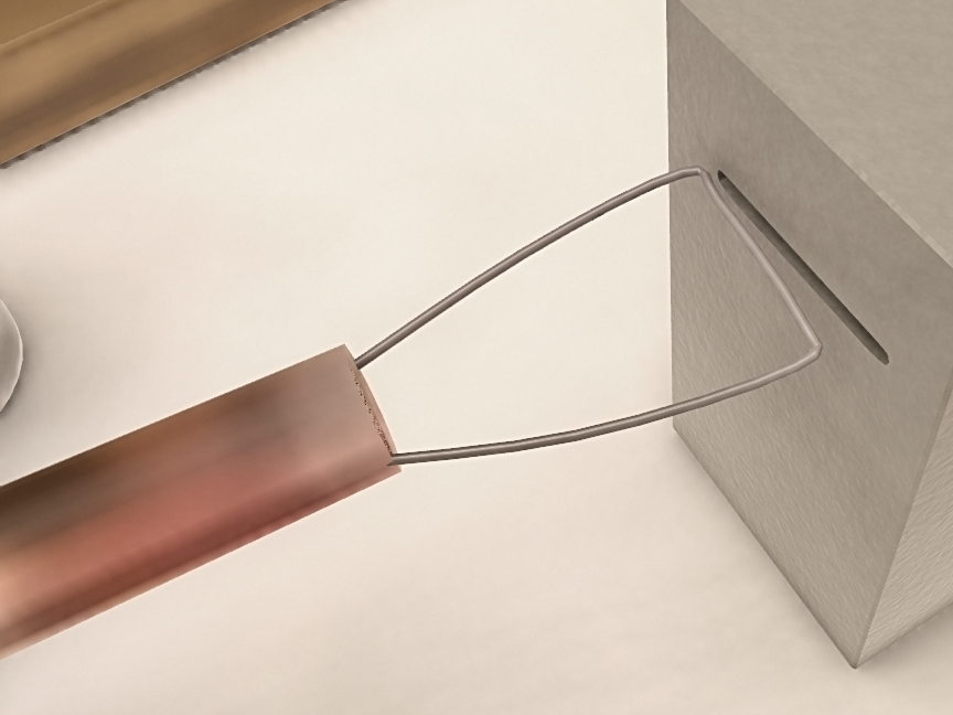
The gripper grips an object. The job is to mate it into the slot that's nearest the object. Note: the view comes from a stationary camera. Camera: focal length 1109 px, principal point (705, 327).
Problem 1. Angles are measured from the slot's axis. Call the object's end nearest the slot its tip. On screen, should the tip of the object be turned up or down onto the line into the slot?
up

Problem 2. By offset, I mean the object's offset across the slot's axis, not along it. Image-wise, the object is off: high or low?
High

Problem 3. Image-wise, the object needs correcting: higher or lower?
Lower

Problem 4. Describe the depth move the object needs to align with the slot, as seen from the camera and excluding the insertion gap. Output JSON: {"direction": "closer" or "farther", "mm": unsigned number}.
{"direction": "closer", "mm": 1.3}

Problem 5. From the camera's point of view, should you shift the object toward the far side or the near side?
The near side

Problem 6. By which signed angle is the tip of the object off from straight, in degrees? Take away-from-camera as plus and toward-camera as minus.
-8°

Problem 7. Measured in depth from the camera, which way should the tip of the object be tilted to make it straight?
Away from the camera

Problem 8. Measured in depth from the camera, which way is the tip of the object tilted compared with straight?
Toward the camera
